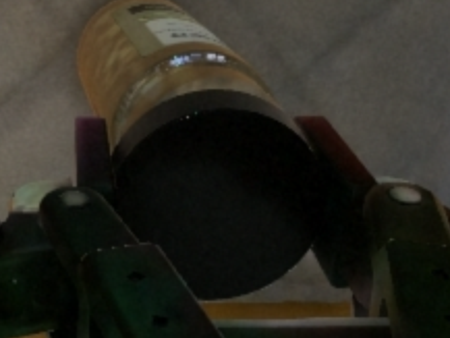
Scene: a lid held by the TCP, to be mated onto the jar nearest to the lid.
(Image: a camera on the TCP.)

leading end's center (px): (208, 185)
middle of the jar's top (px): (211, 157)
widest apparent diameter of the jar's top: 167 px
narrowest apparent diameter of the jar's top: 147 px
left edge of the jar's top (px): (128, 161)
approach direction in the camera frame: [-0.13, -0.34, 0.93]
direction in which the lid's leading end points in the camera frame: [-0.02, -0.39, 0.92]
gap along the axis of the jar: 5.5 mm
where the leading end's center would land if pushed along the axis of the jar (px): (201, 175)

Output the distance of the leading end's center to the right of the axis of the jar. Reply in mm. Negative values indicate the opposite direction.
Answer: -2.0

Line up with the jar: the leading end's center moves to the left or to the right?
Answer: right

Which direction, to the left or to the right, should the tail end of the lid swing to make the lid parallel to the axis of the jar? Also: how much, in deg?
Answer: right, 6°

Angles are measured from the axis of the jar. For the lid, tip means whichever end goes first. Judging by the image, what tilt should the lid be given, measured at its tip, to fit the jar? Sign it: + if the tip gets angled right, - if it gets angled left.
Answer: -6°

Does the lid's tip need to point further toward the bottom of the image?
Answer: Yes

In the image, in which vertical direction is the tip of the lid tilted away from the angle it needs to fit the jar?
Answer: Up

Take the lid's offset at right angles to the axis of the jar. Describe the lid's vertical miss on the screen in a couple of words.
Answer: Too far down

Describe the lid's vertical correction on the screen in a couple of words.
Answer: Move it up
